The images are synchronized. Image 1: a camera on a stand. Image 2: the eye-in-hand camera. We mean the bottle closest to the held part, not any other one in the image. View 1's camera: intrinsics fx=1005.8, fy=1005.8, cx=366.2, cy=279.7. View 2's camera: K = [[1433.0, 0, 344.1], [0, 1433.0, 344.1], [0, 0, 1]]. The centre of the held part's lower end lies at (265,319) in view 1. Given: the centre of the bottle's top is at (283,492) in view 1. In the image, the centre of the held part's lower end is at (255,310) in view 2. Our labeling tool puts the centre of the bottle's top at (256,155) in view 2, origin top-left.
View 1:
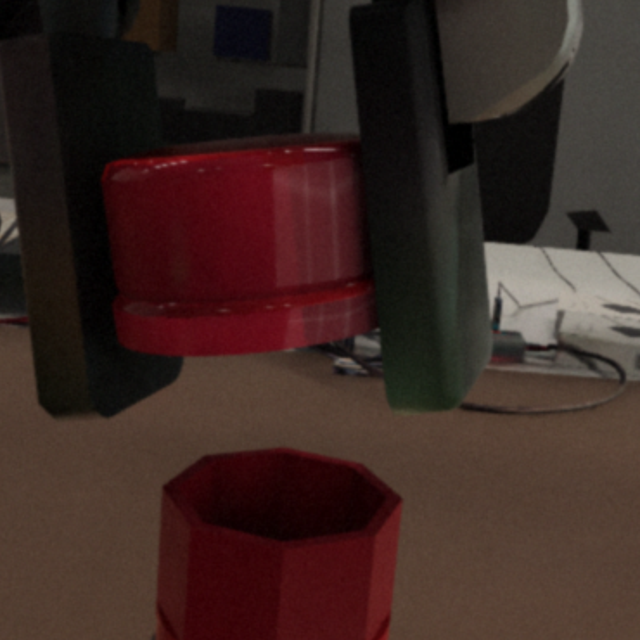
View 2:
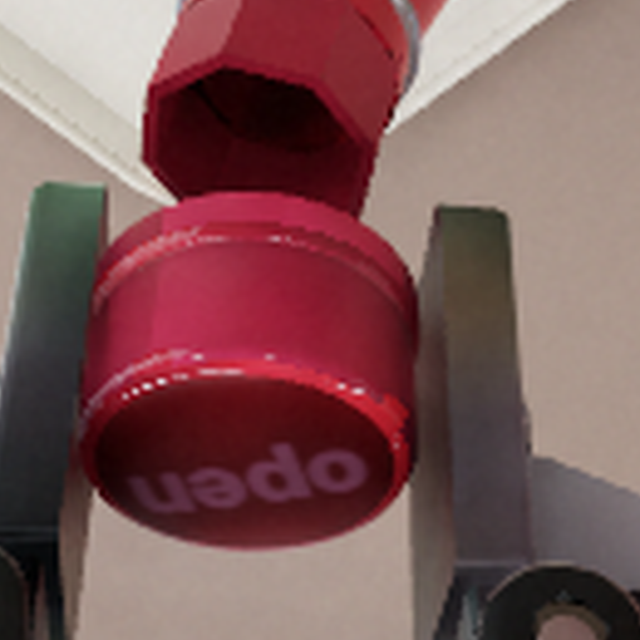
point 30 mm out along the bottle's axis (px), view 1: (306,198)
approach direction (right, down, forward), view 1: [-0.09, 0.97, 0.21]
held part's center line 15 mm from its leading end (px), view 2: (246,446)
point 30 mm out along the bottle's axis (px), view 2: (172,395)
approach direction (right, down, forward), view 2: [0.19, -0.74, 0.65]
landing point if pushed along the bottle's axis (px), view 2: (295,183)
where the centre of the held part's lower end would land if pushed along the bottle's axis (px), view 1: (254,476)
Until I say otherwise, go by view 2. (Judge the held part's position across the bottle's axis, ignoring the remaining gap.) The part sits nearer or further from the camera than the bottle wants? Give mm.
Further, 1.7 mm.
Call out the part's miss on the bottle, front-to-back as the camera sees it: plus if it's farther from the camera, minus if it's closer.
+1.7 mm
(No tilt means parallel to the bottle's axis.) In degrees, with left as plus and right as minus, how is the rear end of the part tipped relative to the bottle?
-10°
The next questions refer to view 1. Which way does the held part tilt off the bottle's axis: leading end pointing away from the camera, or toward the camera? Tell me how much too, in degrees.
toward, 3°
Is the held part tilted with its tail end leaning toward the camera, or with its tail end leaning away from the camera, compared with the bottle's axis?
away
